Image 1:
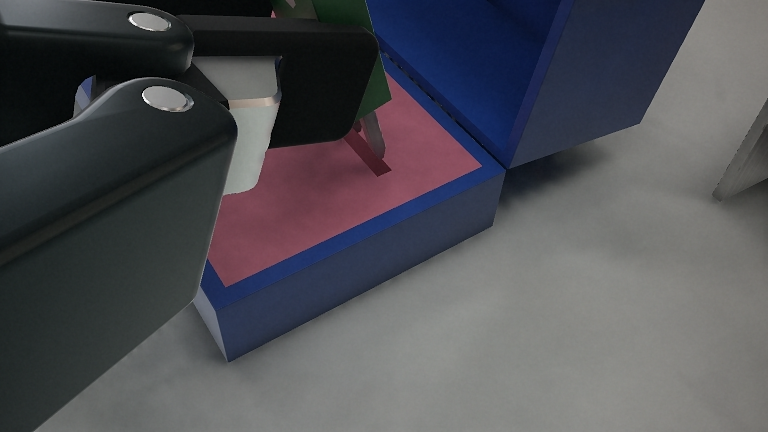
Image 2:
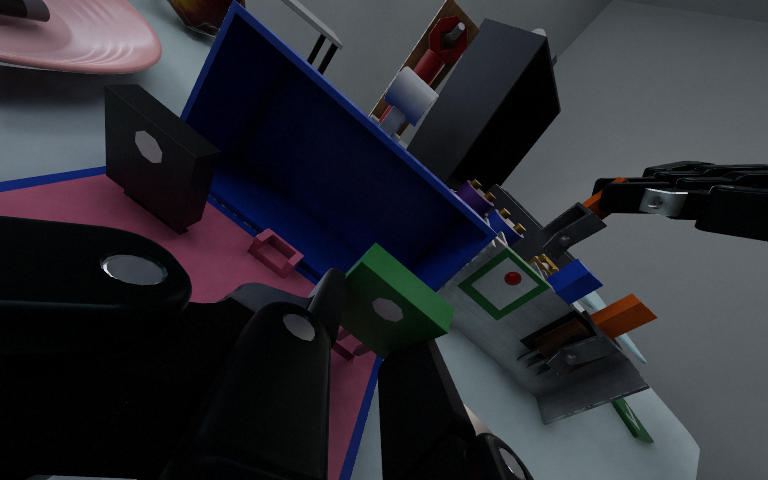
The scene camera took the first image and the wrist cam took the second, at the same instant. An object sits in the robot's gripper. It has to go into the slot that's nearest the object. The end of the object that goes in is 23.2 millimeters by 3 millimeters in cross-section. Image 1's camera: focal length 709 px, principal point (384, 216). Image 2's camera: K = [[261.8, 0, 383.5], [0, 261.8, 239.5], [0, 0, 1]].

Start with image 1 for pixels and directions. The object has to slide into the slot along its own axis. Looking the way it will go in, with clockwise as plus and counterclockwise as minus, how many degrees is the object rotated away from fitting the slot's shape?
+2°

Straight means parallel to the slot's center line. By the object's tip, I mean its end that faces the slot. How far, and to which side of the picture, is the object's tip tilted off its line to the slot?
14° to the right

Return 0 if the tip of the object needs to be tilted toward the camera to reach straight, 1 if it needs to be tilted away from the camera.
0

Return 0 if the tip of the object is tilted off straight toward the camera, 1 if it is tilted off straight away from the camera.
1
